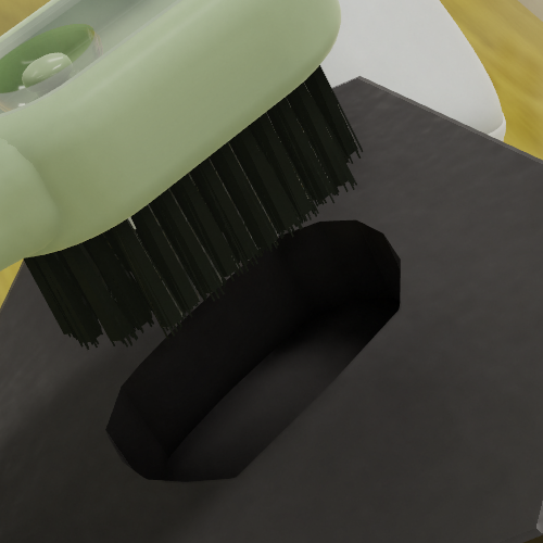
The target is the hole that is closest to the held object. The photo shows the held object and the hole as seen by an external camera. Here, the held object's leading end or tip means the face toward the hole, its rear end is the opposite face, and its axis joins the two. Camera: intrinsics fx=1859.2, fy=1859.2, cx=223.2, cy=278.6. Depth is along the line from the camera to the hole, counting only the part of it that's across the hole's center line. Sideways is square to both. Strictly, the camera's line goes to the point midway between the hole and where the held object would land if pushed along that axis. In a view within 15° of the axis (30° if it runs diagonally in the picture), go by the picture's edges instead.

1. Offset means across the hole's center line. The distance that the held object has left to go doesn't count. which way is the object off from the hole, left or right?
right

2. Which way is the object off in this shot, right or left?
It's off to the right.

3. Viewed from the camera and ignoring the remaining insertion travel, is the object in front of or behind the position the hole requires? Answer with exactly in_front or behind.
in_front

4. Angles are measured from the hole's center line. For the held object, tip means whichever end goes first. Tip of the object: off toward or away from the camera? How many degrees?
Toward, 13.7°

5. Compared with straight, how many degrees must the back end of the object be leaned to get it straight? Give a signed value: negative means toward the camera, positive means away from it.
-13.7°
